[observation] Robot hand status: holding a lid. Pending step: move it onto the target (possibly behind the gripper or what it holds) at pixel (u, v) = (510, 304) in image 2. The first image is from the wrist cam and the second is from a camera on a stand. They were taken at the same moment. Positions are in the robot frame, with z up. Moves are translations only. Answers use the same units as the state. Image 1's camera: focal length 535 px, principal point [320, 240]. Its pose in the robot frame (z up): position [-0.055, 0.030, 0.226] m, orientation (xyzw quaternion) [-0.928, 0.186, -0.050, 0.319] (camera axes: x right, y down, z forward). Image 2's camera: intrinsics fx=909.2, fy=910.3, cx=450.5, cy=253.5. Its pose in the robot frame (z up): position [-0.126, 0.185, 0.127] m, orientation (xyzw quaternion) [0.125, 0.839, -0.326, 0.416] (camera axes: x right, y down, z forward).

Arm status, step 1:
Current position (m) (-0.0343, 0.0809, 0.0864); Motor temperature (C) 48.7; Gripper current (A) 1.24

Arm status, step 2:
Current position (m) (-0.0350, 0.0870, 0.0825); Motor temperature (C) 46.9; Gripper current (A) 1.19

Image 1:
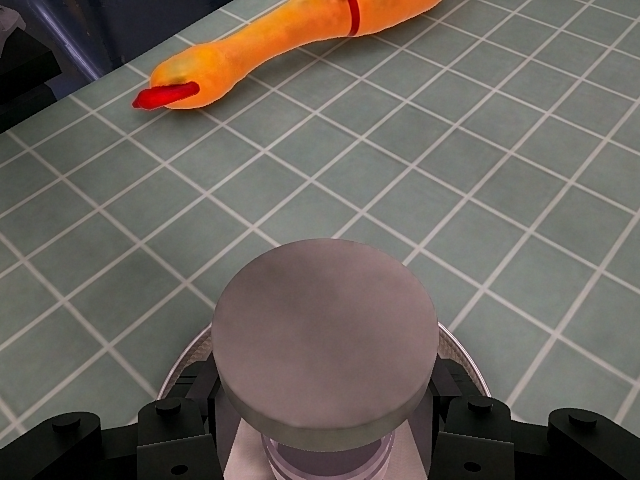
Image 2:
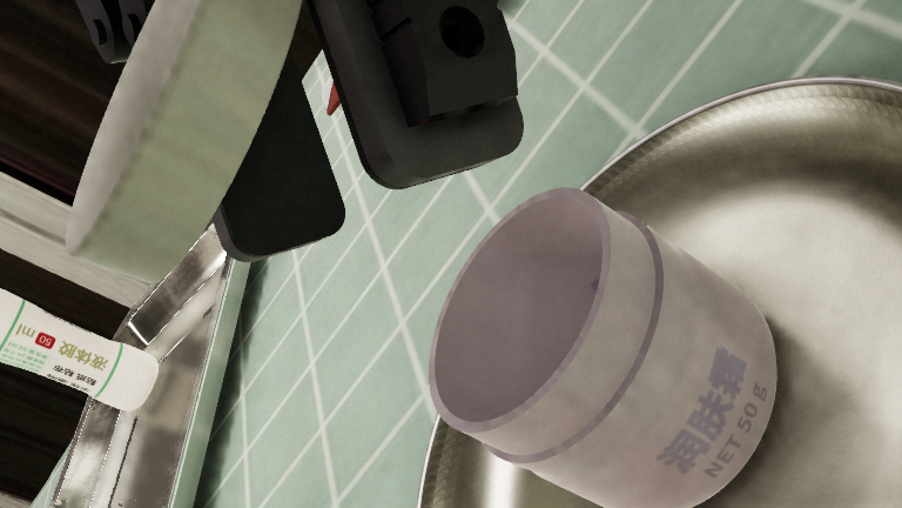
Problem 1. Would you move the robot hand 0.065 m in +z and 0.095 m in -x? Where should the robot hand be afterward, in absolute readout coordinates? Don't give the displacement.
(-0.1300, 0.0870, 0.1475)
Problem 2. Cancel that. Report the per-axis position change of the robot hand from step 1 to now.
(-0.0007, 0.0061, -0.0039)
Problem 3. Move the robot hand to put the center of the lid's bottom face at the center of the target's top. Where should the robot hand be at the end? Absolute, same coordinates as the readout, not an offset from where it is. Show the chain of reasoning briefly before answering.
Now at (-0.0350, 0.0870, 0.0825)
Move by (0.0013, 0.0042, -0.0568)
x: -0.0350 + 0.0013 = -0.0337
y: 0.0870 + 0.0042 = 0.0912
z: 0.0825 - 0.0568 = 0.0257
Answer: (-0.0337, 0.0912, 0.0257)
